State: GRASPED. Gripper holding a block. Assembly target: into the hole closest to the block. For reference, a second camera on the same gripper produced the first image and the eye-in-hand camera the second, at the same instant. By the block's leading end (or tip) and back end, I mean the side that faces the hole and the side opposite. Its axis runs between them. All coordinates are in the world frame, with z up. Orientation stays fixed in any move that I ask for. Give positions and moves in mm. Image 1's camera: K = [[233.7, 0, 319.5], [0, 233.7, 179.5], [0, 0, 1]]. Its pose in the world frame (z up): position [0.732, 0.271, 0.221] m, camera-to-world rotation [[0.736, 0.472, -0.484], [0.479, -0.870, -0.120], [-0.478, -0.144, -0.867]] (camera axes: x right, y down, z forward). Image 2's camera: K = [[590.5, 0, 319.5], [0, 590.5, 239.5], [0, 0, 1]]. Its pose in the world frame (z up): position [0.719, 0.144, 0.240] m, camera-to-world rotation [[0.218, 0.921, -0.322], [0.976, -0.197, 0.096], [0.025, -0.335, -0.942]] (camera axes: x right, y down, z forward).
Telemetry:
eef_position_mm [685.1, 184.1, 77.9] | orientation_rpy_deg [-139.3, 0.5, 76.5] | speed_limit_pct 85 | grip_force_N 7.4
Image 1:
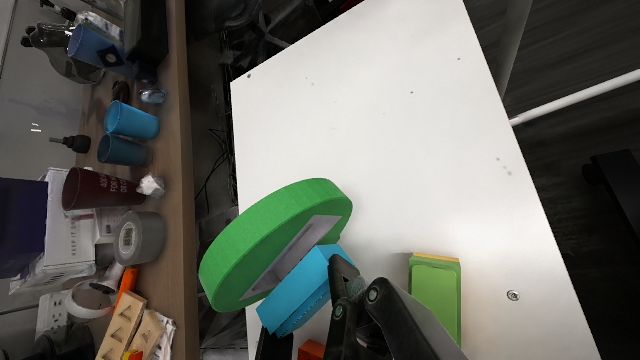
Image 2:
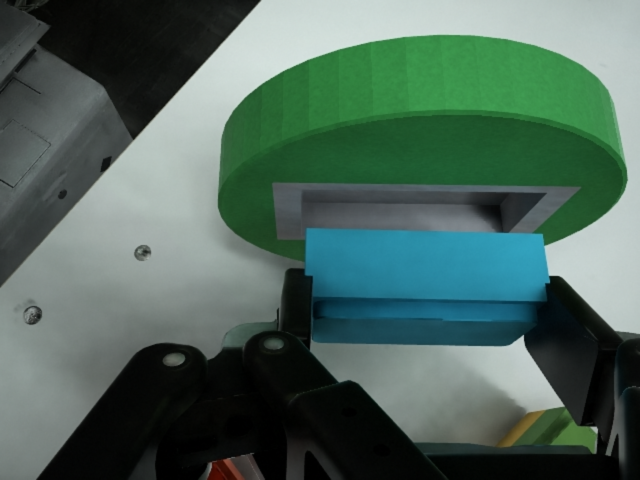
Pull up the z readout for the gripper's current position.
77.9 mm
